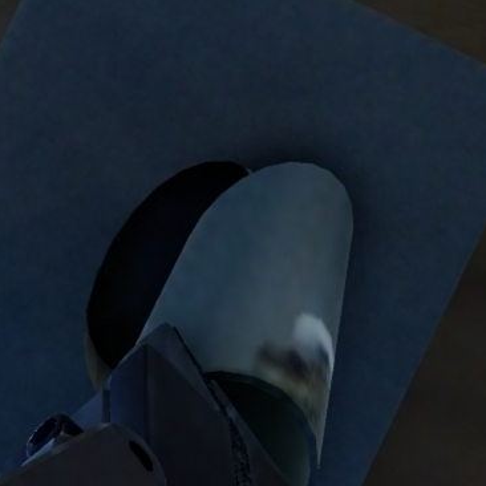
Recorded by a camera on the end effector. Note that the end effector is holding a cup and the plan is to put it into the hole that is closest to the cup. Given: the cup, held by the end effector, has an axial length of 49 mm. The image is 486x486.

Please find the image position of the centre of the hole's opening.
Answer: [181, 289]
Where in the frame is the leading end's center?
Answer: [264, 252]
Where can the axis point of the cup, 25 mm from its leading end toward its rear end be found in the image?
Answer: [230, 365]
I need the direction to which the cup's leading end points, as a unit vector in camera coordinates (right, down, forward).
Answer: [0.26, -0.48, 0.84]
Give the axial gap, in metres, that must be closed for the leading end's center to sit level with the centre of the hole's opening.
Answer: Hard to tell from nearly end-on: roughly 0.000 to 0.024 m. A look from the side would help.
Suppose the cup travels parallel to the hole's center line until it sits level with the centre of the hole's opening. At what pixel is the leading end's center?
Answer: [256, 242]
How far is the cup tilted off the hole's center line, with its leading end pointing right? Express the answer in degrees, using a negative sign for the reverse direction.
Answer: +16
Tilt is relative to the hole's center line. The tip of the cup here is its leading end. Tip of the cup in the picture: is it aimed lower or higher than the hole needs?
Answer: higher
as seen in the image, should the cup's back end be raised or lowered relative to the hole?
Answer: it should be raised.
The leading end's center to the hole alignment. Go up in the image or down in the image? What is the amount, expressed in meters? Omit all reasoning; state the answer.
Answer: Down, 0.007 m
